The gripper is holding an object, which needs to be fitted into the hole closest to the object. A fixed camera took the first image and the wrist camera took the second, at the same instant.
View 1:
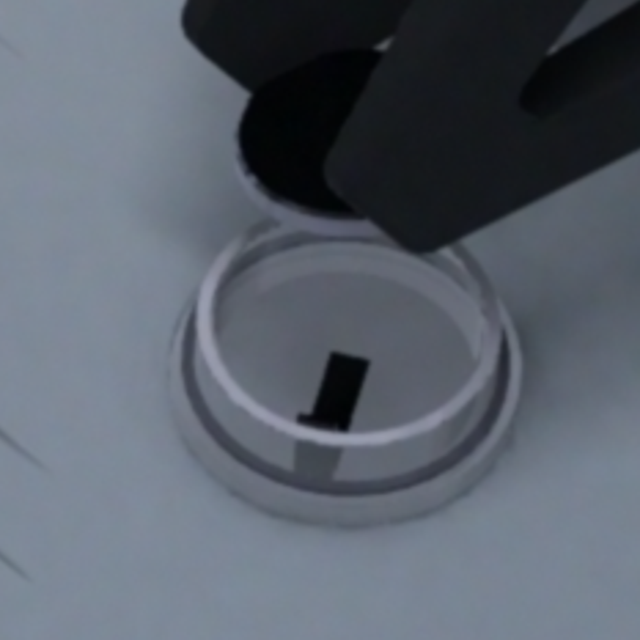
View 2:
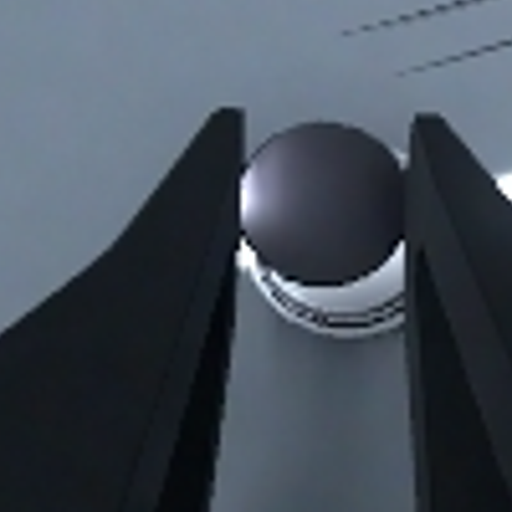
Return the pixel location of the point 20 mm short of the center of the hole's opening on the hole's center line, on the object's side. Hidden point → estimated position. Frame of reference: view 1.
(360, 174)
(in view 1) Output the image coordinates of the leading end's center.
(358, 158)
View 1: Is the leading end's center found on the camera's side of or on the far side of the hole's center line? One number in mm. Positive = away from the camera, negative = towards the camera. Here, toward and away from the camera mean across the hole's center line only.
0.1
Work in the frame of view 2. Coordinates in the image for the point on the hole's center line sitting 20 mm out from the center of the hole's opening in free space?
(323, 209)
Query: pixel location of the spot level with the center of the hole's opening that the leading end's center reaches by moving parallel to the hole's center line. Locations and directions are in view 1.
(346, 320)
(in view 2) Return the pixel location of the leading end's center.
(323, 206)
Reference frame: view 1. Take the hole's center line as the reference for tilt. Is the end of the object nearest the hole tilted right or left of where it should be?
right
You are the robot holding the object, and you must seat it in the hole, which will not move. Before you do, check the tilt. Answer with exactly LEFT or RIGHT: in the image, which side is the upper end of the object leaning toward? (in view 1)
LEFT
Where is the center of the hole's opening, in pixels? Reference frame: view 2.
(343, 231)
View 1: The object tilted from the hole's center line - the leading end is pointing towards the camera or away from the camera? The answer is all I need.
Towards
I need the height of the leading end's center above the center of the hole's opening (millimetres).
21.8 mm
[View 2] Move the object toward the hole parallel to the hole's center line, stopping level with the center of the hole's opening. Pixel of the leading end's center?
(345, 231)
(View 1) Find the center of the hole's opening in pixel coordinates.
(348, 321)
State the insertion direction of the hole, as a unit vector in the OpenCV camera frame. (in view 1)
[-0.05, 0.58, 0.81]
